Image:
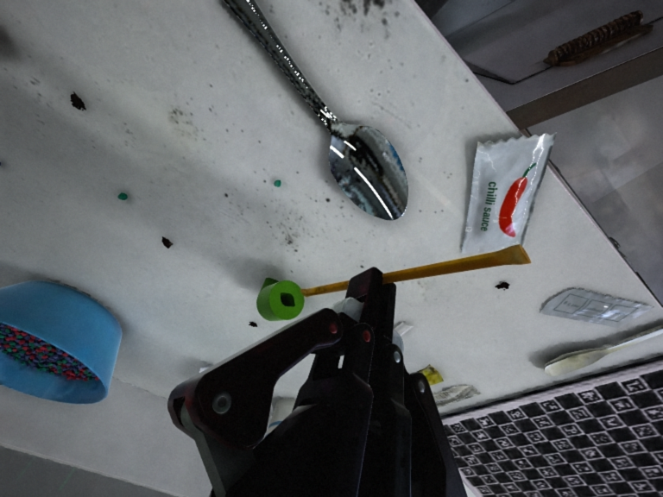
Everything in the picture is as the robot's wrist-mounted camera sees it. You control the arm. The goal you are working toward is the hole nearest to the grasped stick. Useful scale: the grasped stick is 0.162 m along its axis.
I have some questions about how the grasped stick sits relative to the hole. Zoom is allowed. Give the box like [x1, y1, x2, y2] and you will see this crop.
[240, 240, 340, 340]
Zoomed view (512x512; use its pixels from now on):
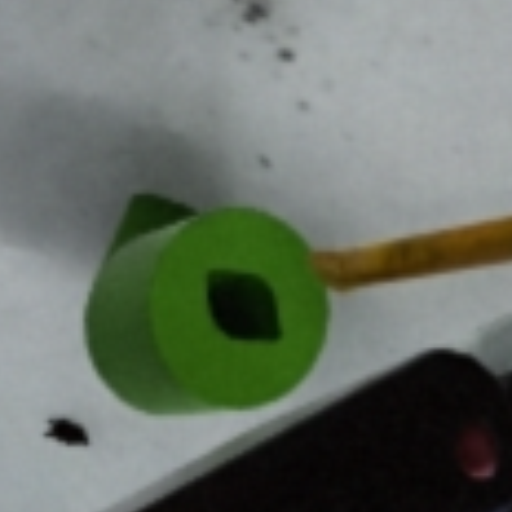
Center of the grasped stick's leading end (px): (327, 272)
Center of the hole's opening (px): (243, 306)
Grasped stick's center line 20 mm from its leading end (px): (391, 260)
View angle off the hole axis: 27°
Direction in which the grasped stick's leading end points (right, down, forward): [-0.57, 0.22, 0.80]
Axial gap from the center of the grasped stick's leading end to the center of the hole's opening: 14.1 mm
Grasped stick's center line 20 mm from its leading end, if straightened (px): (393, 256)
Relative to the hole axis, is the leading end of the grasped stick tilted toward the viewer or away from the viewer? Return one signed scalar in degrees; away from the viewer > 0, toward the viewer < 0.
1
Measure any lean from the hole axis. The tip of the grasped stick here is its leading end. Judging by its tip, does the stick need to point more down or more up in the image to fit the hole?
down
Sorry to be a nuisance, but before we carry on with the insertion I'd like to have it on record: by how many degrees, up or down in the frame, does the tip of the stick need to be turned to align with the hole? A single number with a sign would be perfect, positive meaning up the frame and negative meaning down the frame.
-2°
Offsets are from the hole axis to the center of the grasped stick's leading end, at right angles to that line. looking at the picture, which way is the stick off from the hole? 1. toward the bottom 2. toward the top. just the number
2
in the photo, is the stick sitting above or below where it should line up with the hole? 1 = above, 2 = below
1
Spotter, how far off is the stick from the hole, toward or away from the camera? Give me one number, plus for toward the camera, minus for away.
-8.6 mm
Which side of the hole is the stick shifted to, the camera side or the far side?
The far side, 8.6 mm.
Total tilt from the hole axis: 2°
